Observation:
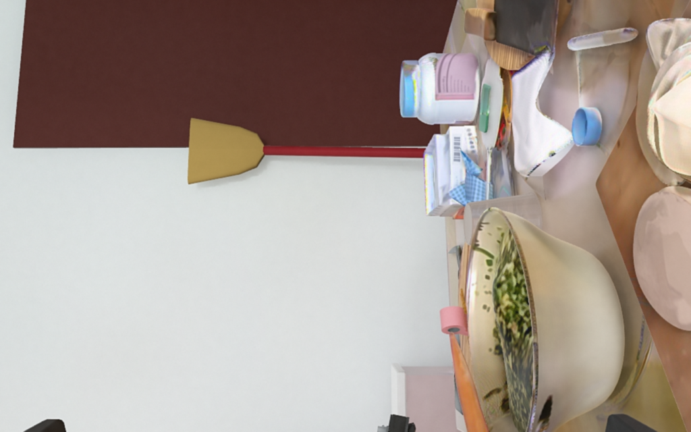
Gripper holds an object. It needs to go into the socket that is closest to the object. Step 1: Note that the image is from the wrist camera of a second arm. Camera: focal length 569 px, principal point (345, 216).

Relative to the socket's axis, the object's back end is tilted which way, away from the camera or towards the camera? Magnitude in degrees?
Away, 3°

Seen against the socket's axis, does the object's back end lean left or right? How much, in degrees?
Right, 9°

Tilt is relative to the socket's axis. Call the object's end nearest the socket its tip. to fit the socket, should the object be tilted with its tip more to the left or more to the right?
right
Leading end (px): (451, 332)
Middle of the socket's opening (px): (453, 330)
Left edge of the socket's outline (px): (448, 330)
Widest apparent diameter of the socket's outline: 11 px
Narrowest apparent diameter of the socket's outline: 4 px
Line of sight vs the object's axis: 71°
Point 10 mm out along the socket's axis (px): (454, 336)
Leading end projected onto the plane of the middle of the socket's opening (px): (450, 330)
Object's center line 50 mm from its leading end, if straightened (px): (454, 367)
